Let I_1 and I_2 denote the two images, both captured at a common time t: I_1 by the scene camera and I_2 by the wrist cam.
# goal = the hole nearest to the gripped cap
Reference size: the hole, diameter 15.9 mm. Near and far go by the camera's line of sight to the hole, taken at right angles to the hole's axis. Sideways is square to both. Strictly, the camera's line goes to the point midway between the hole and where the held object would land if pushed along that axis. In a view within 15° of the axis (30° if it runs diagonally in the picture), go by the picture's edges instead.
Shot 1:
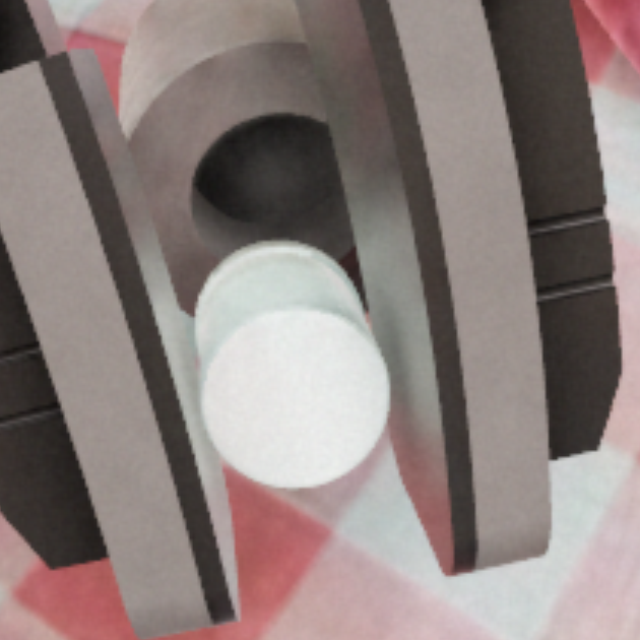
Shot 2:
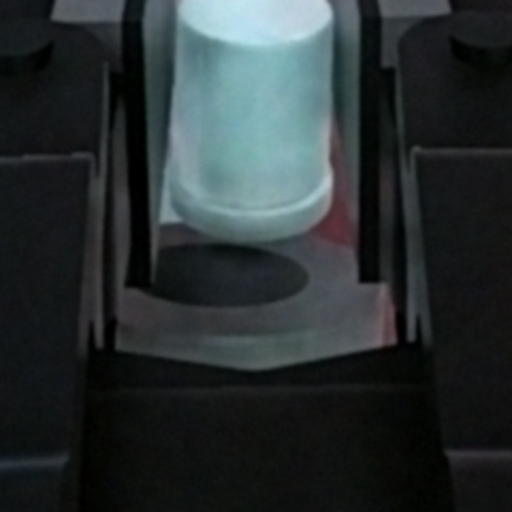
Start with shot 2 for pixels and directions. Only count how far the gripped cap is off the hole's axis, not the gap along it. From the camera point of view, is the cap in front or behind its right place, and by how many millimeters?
Behind, 9.5 mm
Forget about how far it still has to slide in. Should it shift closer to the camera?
Yes
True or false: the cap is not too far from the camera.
False
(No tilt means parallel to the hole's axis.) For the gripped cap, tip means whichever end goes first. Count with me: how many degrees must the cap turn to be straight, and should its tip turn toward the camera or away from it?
16 degrees, toward the camera.
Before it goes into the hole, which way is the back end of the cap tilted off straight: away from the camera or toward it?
The back end is tilted 16° toward the camera.
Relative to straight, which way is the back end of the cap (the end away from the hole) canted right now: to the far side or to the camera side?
Camera side
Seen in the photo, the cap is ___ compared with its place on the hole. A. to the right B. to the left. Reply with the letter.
A
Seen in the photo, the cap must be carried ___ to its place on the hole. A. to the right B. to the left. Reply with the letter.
B
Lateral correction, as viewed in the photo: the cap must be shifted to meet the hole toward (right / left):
Left
